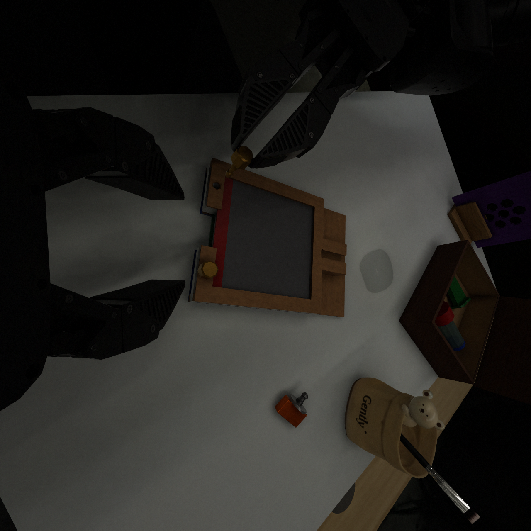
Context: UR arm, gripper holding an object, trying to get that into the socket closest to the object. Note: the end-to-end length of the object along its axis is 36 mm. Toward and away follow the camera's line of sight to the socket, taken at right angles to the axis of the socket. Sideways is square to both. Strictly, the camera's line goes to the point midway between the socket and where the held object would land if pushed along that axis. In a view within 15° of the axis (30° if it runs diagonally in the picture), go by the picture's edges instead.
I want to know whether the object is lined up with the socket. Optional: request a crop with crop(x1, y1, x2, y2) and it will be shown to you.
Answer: crop(180, 120, 280, 220)
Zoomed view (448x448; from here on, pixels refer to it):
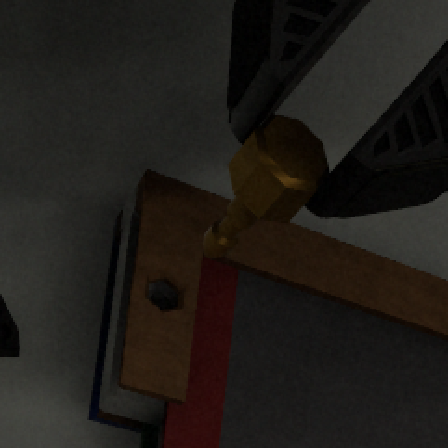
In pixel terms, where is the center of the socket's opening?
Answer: [165, 292]
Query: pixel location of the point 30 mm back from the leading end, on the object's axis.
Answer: [278, 169]
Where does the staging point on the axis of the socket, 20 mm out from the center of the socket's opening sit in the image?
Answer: [196, 252]
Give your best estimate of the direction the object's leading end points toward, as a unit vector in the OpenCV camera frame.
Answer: [-0.56, 0.25, 0.79]
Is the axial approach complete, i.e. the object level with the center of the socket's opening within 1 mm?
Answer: No
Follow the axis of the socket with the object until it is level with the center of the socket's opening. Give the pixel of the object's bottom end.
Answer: [172, 297]
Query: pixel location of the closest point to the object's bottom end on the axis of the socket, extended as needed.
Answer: [200, 247]
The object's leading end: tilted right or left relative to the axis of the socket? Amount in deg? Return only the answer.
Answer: Left, 0.4°
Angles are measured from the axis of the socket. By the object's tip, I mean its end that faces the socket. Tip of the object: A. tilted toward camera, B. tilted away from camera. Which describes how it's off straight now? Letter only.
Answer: A
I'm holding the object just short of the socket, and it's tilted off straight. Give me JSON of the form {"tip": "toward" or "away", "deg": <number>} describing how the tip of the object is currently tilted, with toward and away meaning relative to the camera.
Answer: {"tip": "toward", "deg": 8.1}
